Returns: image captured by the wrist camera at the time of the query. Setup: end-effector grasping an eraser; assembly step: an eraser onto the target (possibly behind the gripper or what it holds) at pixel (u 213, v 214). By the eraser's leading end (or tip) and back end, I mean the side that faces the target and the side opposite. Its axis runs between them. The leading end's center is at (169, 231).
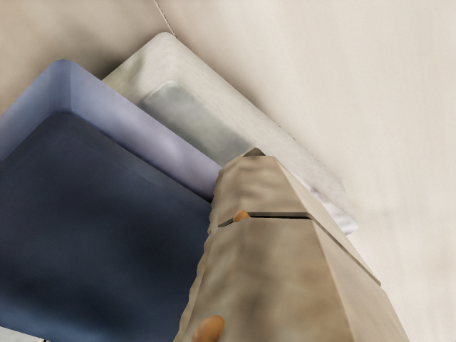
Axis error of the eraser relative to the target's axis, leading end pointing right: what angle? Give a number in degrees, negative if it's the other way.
-4.4
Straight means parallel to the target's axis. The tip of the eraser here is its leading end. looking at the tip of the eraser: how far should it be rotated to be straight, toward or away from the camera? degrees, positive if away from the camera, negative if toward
-5.9°
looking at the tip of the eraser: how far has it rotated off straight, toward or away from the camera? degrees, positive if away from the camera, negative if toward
+5.9°
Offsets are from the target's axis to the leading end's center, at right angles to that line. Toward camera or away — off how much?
9.1 mm toward the camera.
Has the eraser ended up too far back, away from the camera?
No
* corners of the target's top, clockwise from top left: (21, 194), (174, 76), (363, 229), (236, 295)
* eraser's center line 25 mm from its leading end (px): (182, 298)
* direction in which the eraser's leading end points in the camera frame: [-0.23, -0.67, 0.71]
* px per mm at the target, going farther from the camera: 1.7
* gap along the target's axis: 10.8 mm
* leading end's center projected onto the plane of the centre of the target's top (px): (166, 204)
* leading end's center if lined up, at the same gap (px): (218, 240)
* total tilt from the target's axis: 7.3°
